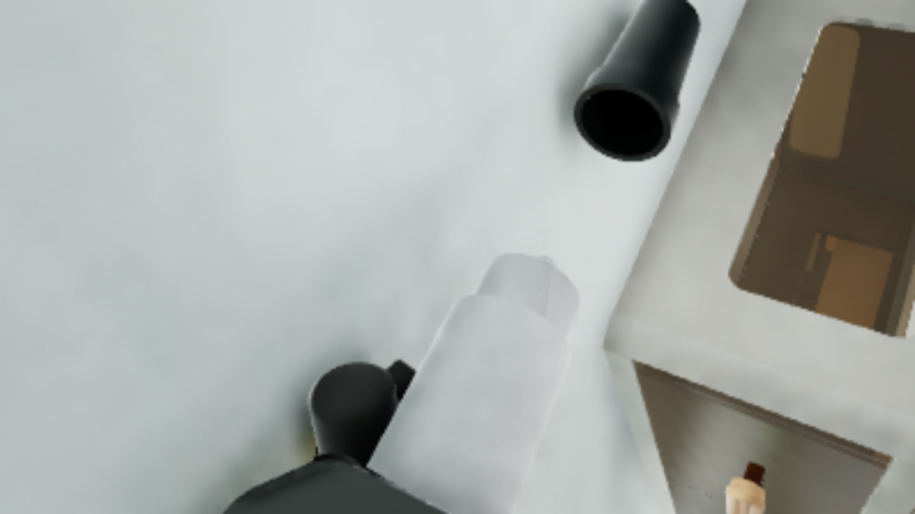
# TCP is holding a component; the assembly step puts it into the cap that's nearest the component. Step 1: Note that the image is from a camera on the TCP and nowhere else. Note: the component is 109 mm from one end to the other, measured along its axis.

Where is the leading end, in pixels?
(546, 258)
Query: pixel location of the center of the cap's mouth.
(621, 124)
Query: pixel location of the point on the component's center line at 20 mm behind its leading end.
(487, 388)
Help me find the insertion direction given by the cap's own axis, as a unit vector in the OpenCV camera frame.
[0.37, -0.68, 0.64]
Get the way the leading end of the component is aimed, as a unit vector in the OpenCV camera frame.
[0.36, -0.68, 0.64]
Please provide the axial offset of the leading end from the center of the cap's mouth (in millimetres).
34
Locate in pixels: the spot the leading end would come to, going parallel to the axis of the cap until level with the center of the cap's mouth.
(620, 101)
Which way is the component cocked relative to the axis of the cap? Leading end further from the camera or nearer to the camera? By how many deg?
0°
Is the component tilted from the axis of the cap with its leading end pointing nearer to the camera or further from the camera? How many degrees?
0°
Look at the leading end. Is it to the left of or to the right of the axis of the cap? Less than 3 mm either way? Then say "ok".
ok
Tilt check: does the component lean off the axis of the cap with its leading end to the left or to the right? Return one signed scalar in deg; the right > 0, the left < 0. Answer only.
-1
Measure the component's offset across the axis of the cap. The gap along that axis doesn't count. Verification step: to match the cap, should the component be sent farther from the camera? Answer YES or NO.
YES
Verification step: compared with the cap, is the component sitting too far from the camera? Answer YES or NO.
NO
